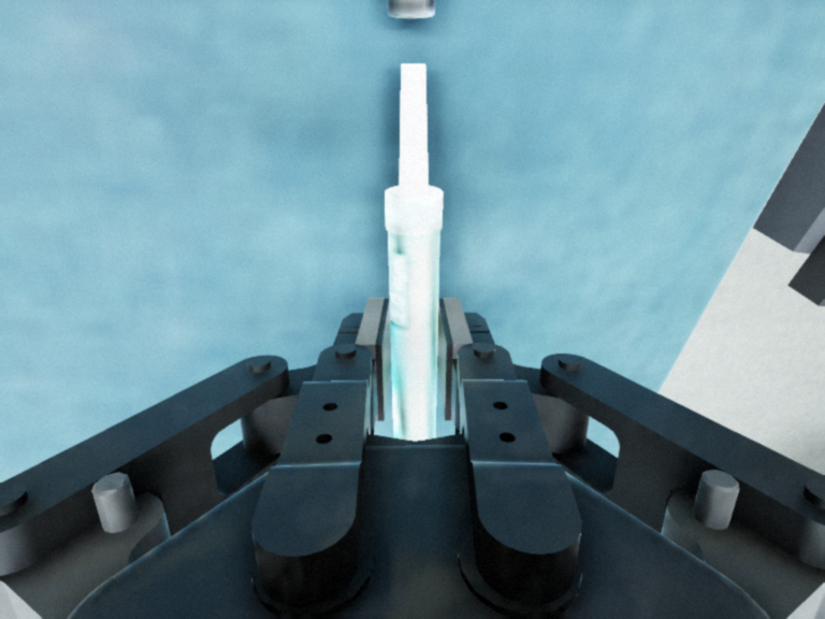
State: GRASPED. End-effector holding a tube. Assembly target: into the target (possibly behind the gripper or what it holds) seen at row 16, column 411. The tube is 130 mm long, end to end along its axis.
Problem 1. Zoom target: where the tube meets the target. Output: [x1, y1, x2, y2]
[310, 0, 510, 200]
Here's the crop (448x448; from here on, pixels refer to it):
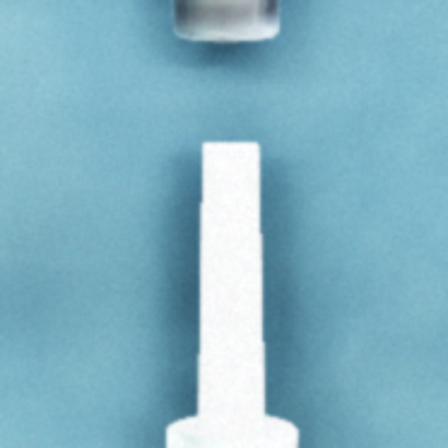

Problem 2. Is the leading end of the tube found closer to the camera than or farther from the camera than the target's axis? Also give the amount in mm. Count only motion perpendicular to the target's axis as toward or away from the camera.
Can't tell exactly from this view: probably between 5.0 mm closer and 6.0 mm farther. I'd look again from closer, or from another side.

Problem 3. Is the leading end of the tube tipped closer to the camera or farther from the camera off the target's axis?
farther

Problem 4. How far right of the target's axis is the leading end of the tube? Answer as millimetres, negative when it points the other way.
+0.5
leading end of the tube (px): (230, 142)
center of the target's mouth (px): (225, 36)
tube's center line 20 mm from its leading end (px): (231, 334)
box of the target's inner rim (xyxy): [181, 31, 270, 41]
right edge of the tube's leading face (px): (258, 142)
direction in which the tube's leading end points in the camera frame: [0.00, -0.89, -0.45]
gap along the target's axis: 9.8 mm
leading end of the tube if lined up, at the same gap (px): (226, 139)
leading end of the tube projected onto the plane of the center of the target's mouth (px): (230, 38)
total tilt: 9 degrees
